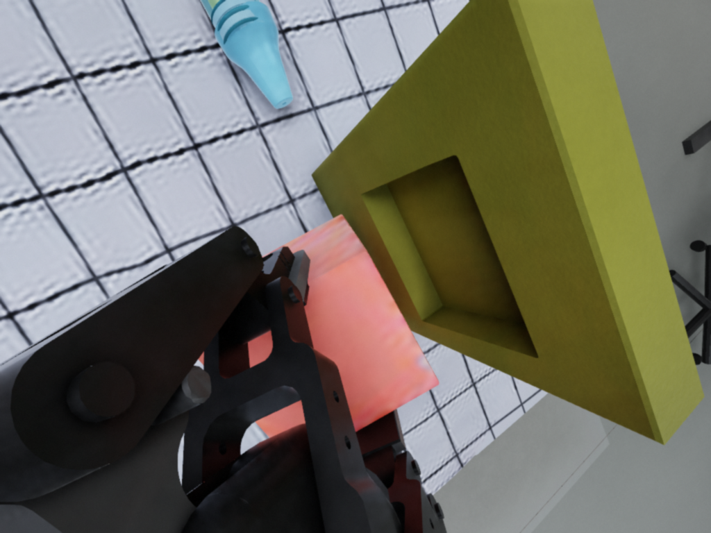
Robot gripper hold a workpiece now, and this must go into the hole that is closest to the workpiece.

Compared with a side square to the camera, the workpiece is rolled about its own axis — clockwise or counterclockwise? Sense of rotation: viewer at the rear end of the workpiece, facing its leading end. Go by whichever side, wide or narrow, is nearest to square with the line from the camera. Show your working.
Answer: Across its leading end, its midline runs from (351, 226) to (415, 343)
Square to the camera, that would run from (350, 226) to (423, 356)
So it's rolled about 27° clockwise
Final answer: clockwise

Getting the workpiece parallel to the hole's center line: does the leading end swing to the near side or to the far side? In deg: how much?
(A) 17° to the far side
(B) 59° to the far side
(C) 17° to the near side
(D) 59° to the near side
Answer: A

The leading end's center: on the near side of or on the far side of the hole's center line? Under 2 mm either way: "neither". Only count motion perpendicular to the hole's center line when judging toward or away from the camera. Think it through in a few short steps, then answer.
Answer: Leading end at (385, 289), hole at (432, 262)
Gap along the axis ≈ 13.3 mm
Pushed straight in, it lands at (407, 276)
Its miss has a component of 28.6 px to the far side
Scale that way ≈ 0.98 px/mm
Offset = 28.6 / 0.98 = 29.2 mm
Final answer: far side

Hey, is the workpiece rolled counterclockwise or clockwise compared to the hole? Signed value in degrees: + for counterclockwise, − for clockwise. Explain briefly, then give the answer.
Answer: Across its leading end, its midline runs from (351, 226) to (415, 343)
Matched to the hole, that would run from (350, 224) to (418, 348)
So it's rolled about 9° clockwise
Final answer: -9
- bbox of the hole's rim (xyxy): [360, 149, 541, 364]
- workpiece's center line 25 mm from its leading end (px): (341, 314)
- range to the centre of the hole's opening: 13.1 cm
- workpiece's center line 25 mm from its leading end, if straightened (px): (342, 317)
